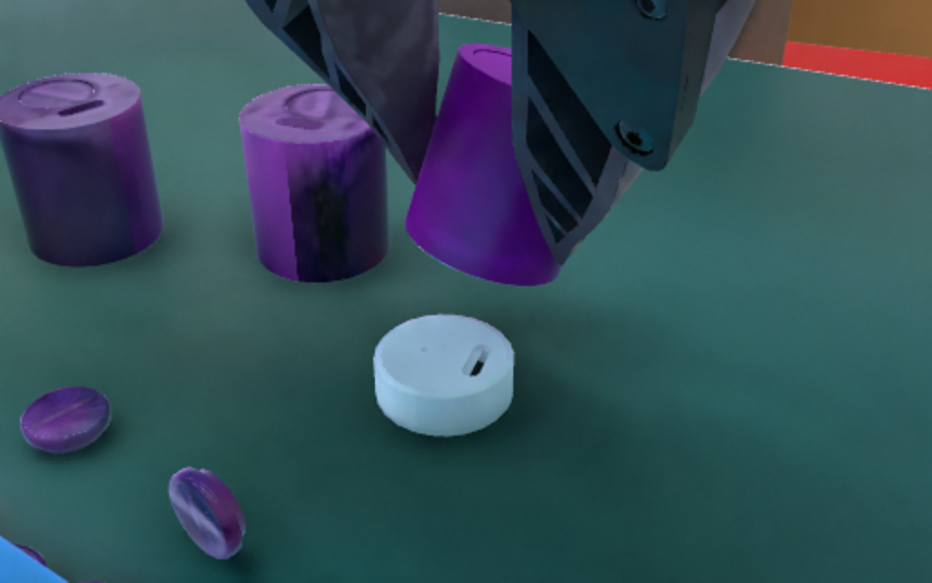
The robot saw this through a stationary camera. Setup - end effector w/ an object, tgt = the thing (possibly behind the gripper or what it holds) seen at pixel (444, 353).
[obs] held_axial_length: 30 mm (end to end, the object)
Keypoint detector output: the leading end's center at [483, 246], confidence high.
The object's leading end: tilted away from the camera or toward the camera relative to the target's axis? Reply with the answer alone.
Toward

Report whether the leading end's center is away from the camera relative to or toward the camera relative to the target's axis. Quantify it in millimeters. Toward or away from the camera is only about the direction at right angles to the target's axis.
13 mm away

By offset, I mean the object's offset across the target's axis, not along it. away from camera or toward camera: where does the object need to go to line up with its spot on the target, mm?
toward camera, 13 mm
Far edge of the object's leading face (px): [478, 215]
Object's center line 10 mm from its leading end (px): [501, 192]
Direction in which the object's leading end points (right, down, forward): [-0.30, 0.86, 0.41]
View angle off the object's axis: 68°
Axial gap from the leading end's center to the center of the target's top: 13 mm
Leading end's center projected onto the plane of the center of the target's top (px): [482, 308]
